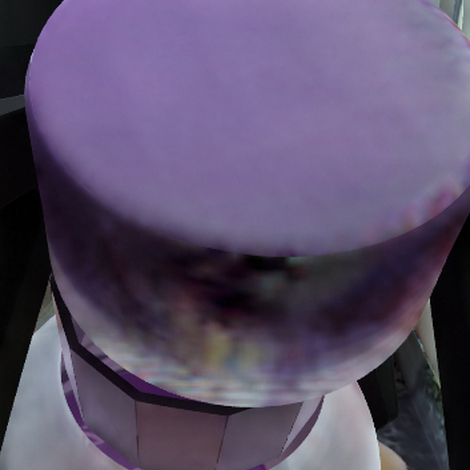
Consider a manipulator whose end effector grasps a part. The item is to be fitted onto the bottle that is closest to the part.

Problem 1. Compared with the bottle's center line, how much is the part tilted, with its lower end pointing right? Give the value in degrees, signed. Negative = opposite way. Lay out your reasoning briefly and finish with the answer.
Lower end at (245, 224)
20 mm back along its center line: (260, 111)
If it were straight, that would be at (266, 97)
The difference has a component of 4.3 px left
At about 9.56 px/mm, that's 4.3 / 9.56 = 0.4 mm
Its upper end leans asin(0.4 / 20) = 1° that way, so its lower end points right
Answer: 1
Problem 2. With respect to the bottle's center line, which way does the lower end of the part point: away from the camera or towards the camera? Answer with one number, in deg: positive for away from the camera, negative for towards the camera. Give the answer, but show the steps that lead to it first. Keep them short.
If it were straight, the part would be seen about 43° from end-on
It's seen about 36° from end-on
Its upper end leans 43 - 36 = 7° towards the camera, so its lower end points away from the camera
Answer: 7
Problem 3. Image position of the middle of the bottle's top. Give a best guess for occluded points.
(205, 278)
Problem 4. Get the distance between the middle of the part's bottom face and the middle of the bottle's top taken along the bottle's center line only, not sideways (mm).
12.3
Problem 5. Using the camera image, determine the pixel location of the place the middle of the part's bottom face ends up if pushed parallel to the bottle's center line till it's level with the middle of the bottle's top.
(235, 282)
